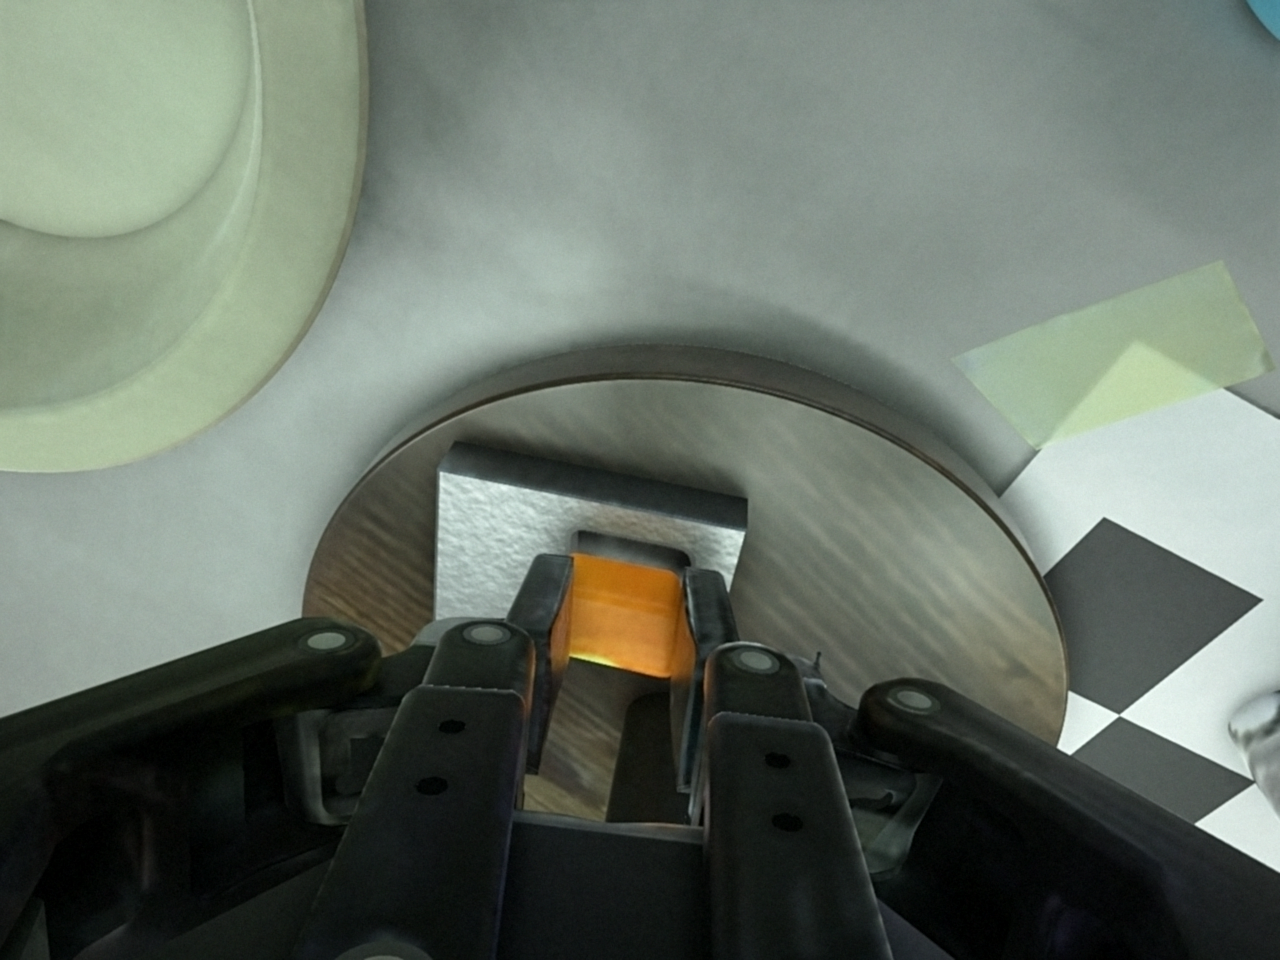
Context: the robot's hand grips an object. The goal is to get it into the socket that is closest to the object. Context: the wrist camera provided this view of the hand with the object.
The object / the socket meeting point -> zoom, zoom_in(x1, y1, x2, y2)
zoom_in(510, 490, 740, 720)
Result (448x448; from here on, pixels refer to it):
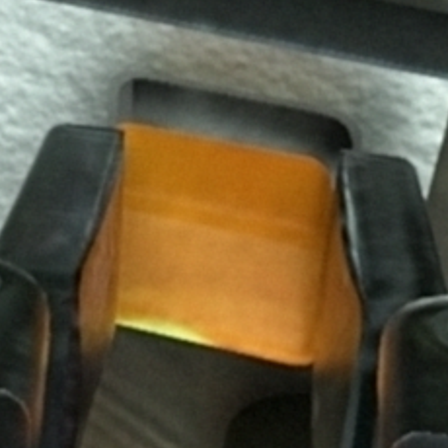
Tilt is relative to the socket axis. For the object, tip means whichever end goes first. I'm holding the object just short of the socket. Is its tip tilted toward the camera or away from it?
Away from the camera.
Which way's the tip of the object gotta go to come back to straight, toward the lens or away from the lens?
Toward
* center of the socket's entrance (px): (232, 169)
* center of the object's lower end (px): (220, 204)
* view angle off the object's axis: 35°
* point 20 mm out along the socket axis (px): (201, 314)
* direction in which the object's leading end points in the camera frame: [0.12, -0.45, 0.89]
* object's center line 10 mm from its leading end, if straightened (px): (204, 276)
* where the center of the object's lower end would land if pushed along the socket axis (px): (227, 172)
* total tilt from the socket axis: 5°
